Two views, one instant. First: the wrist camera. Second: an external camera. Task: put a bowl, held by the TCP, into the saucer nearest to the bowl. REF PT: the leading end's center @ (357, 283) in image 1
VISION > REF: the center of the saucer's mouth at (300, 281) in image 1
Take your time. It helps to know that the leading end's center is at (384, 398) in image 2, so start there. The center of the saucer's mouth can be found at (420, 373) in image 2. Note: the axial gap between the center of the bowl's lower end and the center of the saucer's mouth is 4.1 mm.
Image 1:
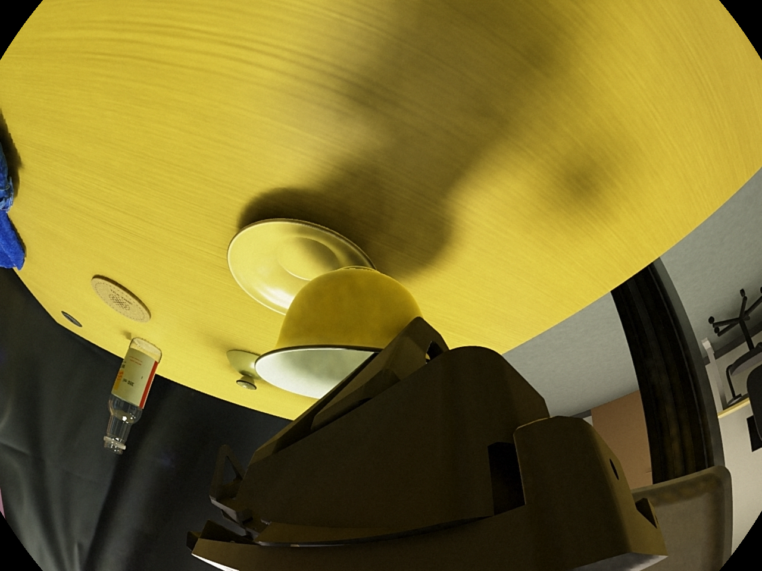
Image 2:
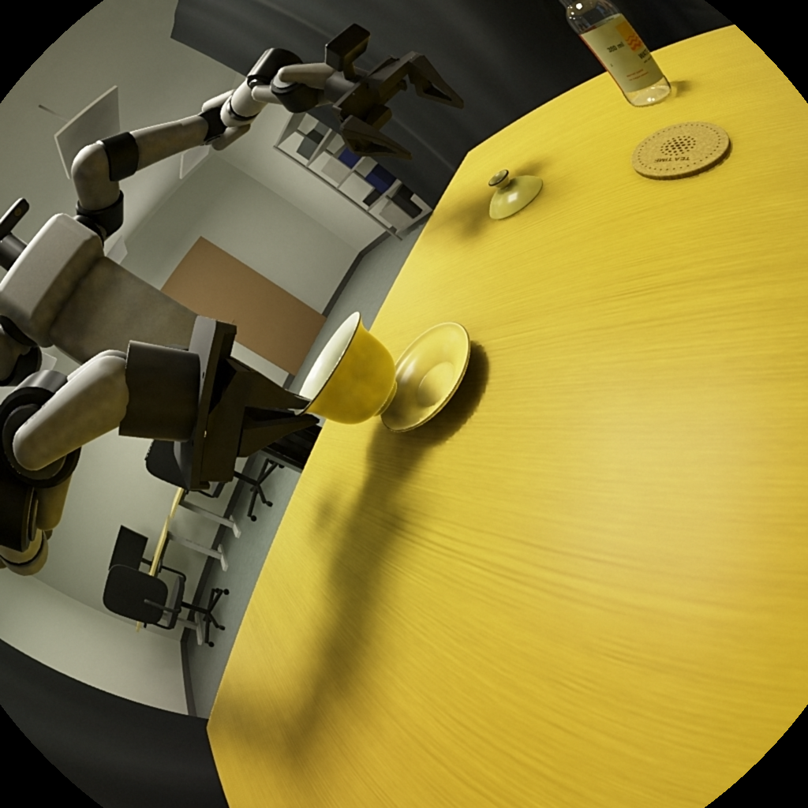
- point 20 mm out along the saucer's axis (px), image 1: (291, 309)
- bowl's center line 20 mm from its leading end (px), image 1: (356, 316)
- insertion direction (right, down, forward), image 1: [0.09, -0.79, 0.60]
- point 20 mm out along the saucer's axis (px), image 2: (400, 359)
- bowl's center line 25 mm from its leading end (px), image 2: (358, 383)
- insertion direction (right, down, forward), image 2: [0.74, 0.47, 0.49]
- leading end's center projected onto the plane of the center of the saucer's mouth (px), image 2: (388, 401)
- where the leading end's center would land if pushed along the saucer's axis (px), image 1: (358, 278)
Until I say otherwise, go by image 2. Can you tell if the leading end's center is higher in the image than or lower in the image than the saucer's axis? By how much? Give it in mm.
31.6 mm lower
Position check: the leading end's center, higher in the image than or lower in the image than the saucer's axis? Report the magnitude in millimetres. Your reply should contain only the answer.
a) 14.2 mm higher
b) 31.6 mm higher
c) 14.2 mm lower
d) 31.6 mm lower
d
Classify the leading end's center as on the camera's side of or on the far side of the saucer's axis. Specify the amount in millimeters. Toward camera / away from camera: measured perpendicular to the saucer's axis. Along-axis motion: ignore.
18.7 mm to the far side
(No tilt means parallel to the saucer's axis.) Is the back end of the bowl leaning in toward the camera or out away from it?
away
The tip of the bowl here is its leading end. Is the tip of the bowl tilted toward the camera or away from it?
toward
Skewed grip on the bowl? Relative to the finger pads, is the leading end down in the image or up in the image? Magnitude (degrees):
17 degrees down
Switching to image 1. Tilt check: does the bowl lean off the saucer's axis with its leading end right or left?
left
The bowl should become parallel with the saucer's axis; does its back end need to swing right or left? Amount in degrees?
6 degrees left
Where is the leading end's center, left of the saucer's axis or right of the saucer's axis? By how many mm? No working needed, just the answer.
32.4 mm right
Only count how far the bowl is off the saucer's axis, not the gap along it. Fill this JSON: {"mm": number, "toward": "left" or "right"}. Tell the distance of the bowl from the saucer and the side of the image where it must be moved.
{"mm": 32.4, "toward": "left"}
